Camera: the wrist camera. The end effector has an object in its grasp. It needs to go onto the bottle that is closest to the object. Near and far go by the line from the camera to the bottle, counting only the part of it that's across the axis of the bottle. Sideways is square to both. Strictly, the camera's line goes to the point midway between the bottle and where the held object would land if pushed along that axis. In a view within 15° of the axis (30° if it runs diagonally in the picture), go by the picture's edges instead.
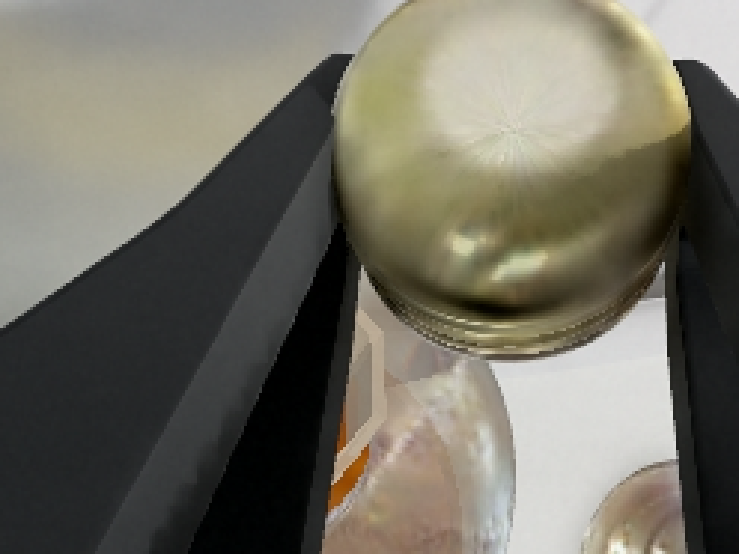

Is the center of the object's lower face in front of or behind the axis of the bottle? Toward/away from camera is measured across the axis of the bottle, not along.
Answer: behind
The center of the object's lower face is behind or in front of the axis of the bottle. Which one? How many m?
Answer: 0.013 m behind
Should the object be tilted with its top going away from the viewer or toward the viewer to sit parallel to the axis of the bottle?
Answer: away
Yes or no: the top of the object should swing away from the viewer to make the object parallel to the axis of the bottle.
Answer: yes
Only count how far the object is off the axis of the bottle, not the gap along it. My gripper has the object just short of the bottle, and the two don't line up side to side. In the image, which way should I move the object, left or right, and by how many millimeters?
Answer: Left, 10 mm
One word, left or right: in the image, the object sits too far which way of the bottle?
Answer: right
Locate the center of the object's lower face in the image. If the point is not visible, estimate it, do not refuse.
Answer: (513, 192)
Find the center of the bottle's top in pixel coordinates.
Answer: (279, 378)
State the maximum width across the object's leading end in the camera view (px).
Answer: 327
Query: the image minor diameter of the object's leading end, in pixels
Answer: 321
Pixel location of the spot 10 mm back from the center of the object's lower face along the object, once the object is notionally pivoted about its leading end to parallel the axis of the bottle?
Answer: (548, 142)
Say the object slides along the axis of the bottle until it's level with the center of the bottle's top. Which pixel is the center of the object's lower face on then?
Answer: (420, 324)
